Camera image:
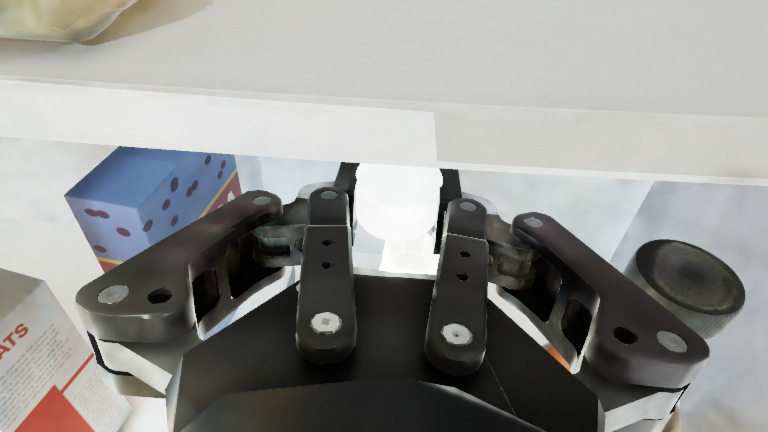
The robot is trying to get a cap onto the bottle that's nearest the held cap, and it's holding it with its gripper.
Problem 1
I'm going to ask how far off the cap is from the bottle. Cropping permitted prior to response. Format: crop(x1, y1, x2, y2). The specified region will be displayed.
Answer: crop(300, 130, 470, 300)
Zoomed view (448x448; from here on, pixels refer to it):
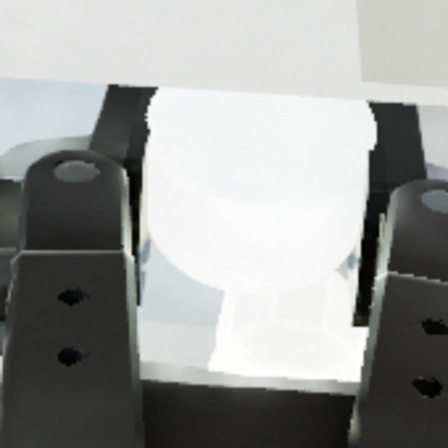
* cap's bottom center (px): (252,208)
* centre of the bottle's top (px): (297,318)
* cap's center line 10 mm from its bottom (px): (258,158)
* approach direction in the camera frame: [-0.06, 0.74, 0.67]
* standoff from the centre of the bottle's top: 23.7 mm
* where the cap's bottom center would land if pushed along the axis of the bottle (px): (240,325)
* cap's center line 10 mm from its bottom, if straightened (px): (258,151)
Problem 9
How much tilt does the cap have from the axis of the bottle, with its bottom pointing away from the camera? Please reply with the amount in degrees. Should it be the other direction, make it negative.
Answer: 7.2
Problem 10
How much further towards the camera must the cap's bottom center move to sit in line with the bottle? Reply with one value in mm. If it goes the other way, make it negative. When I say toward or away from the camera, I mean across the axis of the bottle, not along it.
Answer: -3.1
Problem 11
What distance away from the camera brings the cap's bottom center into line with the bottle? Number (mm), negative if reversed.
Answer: 3.1
